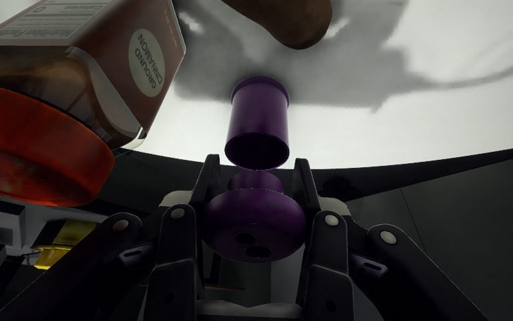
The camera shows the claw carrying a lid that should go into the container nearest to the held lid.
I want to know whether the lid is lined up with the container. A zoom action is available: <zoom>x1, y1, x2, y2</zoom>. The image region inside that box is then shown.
<zoom>180, 80, 400, 300</zoom>
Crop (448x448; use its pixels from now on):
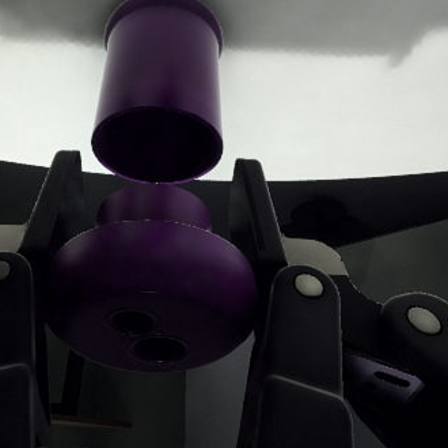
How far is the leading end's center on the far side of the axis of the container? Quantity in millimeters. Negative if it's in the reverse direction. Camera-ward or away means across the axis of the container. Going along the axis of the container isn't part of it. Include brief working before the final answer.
Leading end at (153, 223), container at (156, 150)
Gap along the axis ≈ 32.0 mm
Pushed straight in, it lands at (159, 126)
Its miss has a component of 24.5 px nearer to the camera
Scale that way ≈ 1.98 px/mm
Offset = 24.5 / 1.98 = 12.4 mm
=> -12.4
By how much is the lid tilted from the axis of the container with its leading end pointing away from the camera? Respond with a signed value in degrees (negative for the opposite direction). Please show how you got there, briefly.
If it were straight, the lid would be seen about 64° from end-on
It's seen about 51° from end-on
Its rear end leans 64 - 51 = 13° nearer to the camera, so its leading end points further from the camera
=> +13
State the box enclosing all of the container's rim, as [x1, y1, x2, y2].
[96, 109, 218, 182]
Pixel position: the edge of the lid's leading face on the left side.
(97, 220)
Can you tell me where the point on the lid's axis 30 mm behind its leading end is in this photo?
(148, 338)
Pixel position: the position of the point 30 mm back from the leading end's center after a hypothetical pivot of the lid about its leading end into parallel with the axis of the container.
(146, 349)
